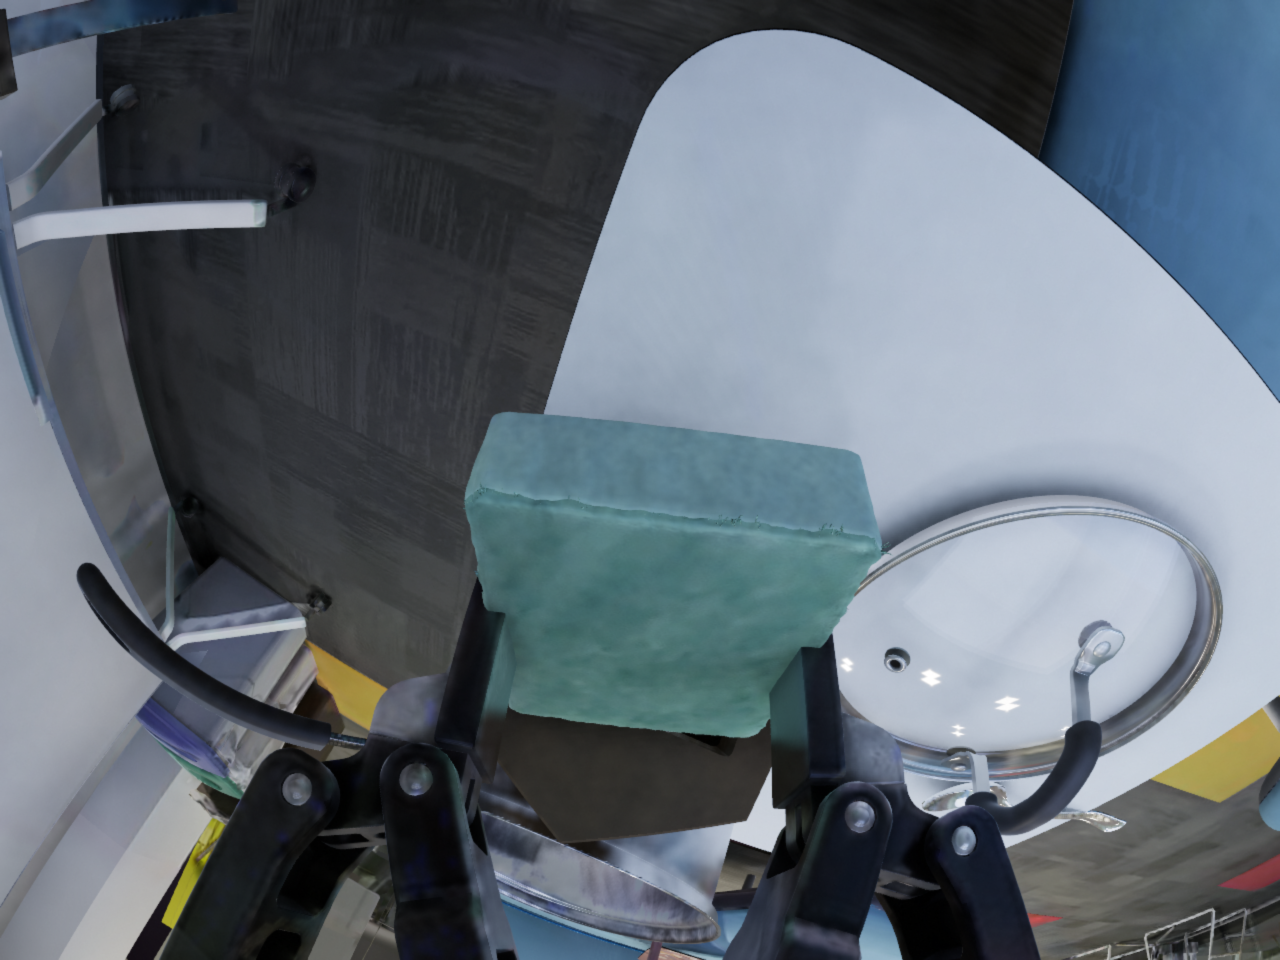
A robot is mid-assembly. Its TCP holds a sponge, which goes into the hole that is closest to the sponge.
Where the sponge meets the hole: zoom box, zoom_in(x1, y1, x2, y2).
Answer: zoom_in(100, 250, 810, 960)
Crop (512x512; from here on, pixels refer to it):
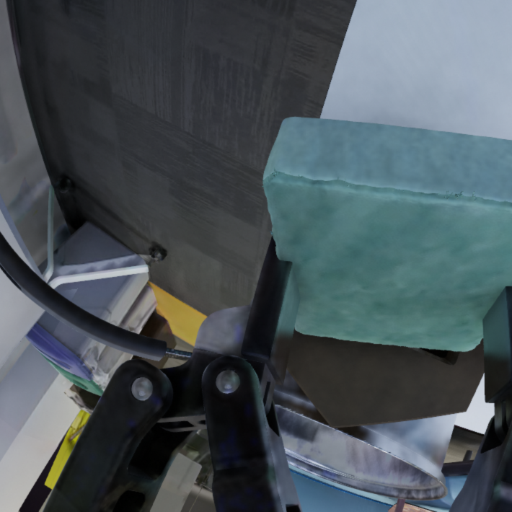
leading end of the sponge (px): [386, 323]
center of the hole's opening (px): [388, 309]
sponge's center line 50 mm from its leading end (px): [402, 247]
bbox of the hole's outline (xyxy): [301, 253, 470, 363]
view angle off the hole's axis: 5°
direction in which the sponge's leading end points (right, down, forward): [-0.09, 0.68, 0.72]
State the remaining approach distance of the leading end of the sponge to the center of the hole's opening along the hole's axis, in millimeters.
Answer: Unclear from nearly end-on: roughly 7 to 24 mm. A side view would help.
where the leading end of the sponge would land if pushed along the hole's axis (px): [384, 321]
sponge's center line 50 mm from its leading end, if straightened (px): [399, 342]
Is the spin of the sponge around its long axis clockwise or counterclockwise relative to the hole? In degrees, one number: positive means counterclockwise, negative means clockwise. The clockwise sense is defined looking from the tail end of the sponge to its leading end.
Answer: 18
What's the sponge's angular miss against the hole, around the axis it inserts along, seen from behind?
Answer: 18 degrees counterclockwise
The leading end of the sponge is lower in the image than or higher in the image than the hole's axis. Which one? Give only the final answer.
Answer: lower
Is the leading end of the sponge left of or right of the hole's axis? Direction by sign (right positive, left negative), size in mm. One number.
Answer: -1.5
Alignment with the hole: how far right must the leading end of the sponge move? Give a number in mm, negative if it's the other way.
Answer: 1.5
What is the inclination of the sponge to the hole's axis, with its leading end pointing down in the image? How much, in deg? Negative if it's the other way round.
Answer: 28
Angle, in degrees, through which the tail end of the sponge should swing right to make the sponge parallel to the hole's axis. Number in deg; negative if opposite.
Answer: -1
